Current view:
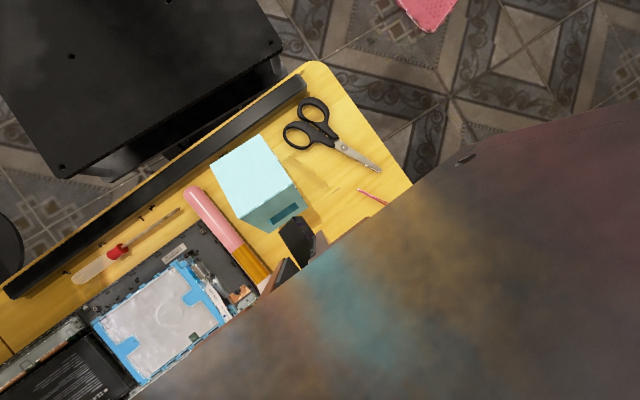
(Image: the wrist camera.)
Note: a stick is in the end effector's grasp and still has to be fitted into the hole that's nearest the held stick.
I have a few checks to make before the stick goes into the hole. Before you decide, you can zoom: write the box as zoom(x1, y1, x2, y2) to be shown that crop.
zoom(230, 170, 340, 280)
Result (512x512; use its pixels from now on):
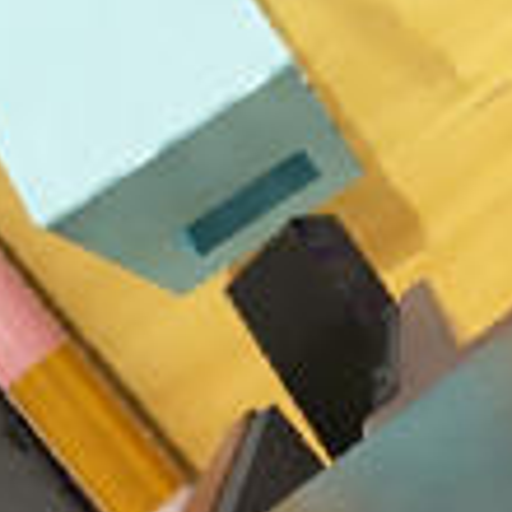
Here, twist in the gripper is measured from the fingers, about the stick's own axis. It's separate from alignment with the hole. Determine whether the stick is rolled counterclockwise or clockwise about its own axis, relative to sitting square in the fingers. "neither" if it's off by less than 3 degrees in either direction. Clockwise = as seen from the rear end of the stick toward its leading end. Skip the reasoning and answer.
Counterclockwise
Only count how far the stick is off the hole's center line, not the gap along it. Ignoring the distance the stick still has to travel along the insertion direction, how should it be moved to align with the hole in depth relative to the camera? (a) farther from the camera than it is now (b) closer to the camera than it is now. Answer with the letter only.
a
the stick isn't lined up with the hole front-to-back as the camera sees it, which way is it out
forward, toward the camera
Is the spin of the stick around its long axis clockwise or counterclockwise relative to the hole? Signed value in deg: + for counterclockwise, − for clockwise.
31
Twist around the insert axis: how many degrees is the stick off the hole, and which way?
31°, counterclockwise
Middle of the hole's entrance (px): [249, 205]
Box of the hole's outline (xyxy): [169, 148, 322, 257]
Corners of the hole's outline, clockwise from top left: [169, 237], [301, 148], [322, 175], [201, 257]
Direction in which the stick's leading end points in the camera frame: [-0.56, -0.76, 0.34]
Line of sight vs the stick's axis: 71 degrees
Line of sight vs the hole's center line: 68 degrees
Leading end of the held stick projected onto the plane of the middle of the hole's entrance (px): [240, 192]
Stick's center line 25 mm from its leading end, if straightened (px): [366, 393]
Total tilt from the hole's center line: 1 degree
